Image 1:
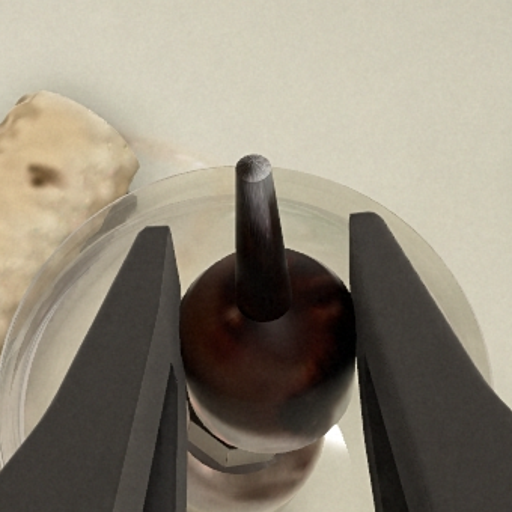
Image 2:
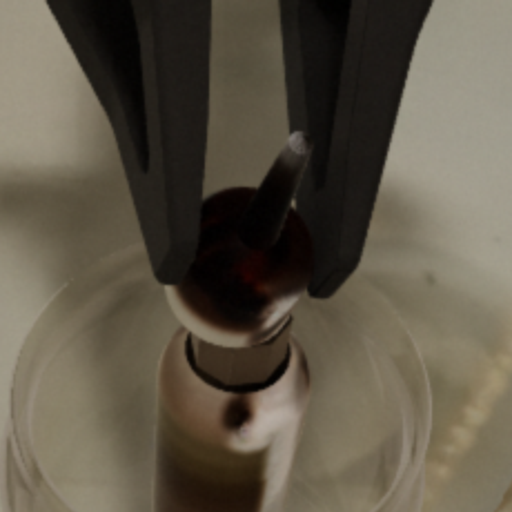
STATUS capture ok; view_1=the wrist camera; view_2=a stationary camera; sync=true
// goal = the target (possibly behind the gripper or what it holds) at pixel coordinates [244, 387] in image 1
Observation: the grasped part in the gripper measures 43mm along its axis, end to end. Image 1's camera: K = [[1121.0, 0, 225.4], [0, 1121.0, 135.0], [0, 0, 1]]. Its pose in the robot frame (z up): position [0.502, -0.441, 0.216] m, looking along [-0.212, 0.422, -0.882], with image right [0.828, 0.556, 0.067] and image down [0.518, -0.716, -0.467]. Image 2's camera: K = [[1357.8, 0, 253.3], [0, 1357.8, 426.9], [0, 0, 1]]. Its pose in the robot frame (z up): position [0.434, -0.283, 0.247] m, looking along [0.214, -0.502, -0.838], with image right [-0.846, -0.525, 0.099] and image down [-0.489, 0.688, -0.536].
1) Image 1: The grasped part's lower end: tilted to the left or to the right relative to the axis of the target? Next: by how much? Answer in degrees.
right, 11°
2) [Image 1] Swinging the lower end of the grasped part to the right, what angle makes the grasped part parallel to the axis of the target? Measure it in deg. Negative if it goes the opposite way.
-11
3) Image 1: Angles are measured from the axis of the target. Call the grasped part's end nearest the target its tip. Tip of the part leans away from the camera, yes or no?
No
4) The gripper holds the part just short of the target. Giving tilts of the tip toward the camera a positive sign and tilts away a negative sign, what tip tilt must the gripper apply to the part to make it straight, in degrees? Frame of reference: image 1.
-8°
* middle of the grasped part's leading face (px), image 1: (270, 379)
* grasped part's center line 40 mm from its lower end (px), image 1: (253, 182)
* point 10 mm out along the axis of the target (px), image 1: (251, 364)
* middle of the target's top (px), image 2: (243, 308)
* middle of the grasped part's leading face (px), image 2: (227, 290)
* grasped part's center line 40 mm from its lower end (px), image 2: (296, 152)
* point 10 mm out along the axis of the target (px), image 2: (249, 268)
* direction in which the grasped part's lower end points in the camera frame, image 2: [-0.24, 0.35, 0.91]
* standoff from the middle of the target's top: 4.4 mm
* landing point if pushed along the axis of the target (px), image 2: (225, 307)
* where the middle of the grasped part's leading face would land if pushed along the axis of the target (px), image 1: (267, 388)
